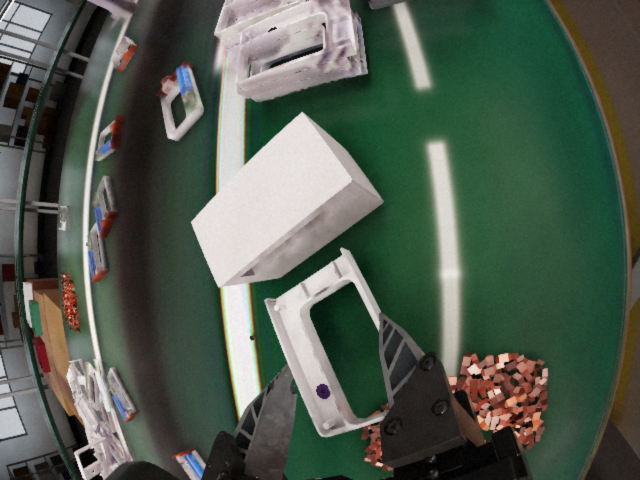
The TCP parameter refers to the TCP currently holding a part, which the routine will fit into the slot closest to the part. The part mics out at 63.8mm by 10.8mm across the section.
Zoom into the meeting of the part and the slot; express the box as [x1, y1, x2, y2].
[170, 130, 470, 430]
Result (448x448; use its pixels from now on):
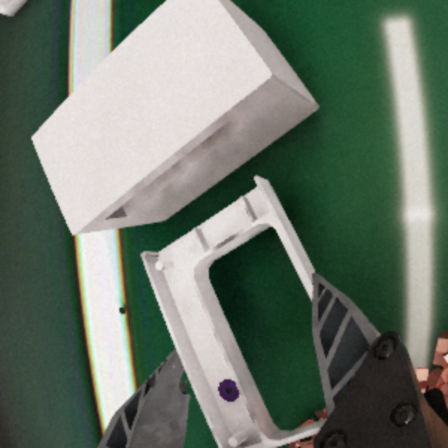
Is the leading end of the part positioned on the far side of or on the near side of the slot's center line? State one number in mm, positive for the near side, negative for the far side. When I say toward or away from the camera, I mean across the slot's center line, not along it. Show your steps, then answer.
Leading end at [201, 219], slot at [171, 174]
Gap along the axis ≈ 19.2 mm
Pushed straight in, it lands at [179, 180]
Its miss has a component of 9.2 px to the far side
Scale that way ≈ 0.7 px/mm
Offset = 9.2 / 0.7 = 13.1 mm
=> -13.1
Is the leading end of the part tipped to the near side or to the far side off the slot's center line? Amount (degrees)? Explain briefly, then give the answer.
If it were straight, the part would be seen about 80° from end-on
It's seen about 69° from end-on
Its tail end leans 80 - 69 = 11° to the near side, so its leading end points to the far side
=> 11° to the far side
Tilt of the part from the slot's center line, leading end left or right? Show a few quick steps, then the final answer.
Leading end at [201, 219]
50 mm back along its center line: [250, 330]
If it were straight, that would be at [262, 324]
The difference has a component of 13.4 px left
At about 2.55 px/mm, that's 13.4 / 2.55 = 5.3 mm
Its tail end leans asin(5.3 / 50) = 6° that way, so its leading end points right
=> Right
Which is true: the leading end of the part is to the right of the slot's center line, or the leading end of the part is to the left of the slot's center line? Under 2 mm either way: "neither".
neither
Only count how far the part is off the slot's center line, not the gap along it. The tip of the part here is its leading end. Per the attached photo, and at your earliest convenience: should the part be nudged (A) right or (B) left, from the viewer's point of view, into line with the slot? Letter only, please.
B
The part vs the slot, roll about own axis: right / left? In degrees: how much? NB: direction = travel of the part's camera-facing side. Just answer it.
1° right
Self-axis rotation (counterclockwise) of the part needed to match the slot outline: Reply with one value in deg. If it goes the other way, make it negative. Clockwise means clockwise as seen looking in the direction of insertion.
1
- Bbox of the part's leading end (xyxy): [140, 175, 268, 255]
